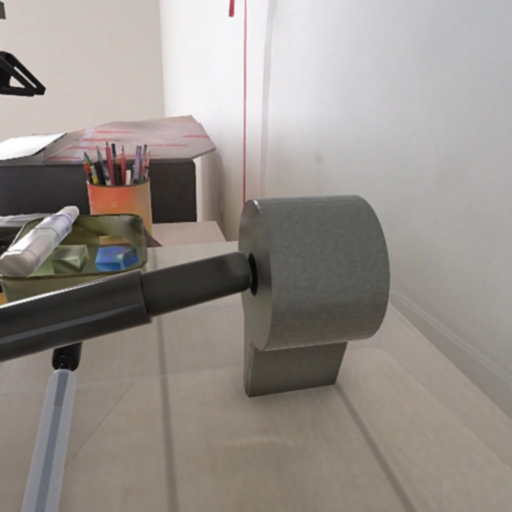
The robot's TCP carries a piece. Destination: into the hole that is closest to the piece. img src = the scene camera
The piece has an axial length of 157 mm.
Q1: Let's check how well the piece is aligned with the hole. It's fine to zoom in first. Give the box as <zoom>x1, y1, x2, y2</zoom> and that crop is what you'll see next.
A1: <zoom>90, 180, 300, 390</zoom>
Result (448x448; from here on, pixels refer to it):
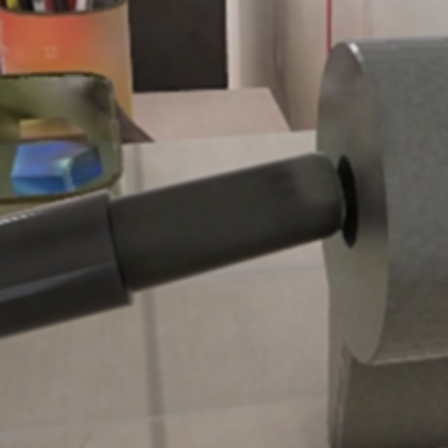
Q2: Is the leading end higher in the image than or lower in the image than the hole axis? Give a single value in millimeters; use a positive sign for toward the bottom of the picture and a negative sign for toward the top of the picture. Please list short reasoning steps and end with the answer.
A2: Leading end at [339, 188], hole at [346, 201]
Gap along the axis ≈ 1.5 mm
Pushed straight in, it lands at [350, 188]
Its miss has a component of 13.2 px toward the top of the picture
Scale that way ≈ 6.8 px/mm
Offset = 13.2 / 6.8 = 1.9 mm
=> -1.9
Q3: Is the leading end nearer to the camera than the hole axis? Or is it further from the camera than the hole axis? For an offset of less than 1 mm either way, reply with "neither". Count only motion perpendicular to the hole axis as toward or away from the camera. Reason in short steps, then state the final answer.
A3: Leading end at [339, 188], hole at [346, 201]
Gap along the axis ≈ 1.5 mm
Pushed straight in, it lands at [350, 188]
Its miss has a component of 4.4 px nearer to the camera
Scale that way ≈ 1.45 px/mm
Offset = 4.4 / 1.45 = 3.0 mm
=> nearer
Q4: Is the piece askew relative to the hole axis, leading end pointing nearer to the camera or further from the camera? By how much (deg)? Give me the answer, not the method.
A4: nearer, 4°
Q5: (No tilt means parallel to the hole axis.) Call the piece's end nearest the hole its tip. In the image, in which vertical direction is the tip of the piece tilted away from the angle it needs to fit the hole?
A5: Up
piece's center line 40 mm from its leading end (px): [63, 261]
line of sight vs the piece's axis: 82°
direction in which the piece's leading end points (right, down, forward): [0.96, -0.25, 0.16]
